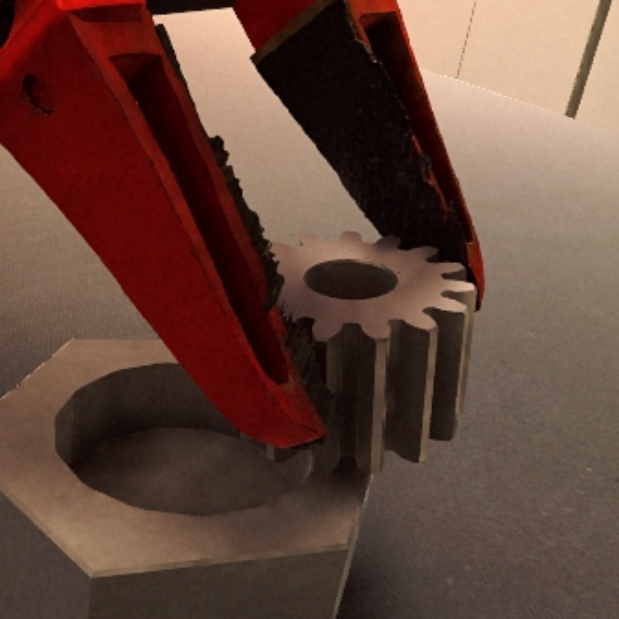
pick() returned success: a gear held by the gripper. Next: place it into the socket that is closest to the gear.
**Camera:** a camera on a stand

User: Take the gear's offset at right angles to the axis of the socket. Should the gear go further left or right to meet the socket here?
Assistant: left

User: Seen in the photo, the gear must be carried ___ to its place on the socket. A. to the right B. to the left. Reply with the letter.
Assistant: B

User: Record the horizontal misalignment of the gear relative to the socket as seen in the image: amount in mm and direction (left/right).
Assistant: 26 mm right

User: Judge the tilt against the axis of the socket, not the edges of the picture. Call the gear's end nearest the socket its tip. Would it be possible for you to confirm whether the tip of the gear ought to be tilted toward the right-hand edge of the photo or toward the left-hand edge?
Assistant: It ought to be tilted toward the left-hand edge.

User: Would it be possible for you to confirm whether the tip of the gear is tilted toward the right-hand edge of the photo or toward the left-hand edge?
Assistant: It is tilted toward the right-hand edge.

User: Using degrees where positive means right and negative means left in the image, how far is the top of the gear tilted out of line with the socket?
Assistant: -9°

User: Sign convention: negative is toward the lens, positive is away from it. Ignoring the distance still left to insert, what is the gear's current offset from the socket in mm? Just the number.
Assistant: 9

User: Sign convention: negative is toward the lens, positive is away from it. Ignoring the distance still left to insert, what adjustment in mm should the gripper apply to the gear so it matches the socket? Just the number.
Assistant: -9

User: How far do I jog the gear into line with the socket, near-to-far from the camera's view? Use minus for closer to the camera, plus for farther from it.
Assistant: -9 mm

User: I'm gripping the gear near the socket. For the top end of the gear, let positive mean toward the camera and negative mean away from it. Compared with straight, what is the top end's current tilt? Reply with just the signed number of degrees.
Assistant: 2

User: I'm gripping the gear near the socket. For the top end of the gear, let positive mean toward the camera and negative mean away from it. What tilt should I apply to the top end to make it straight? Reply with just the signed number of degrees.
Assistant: -2
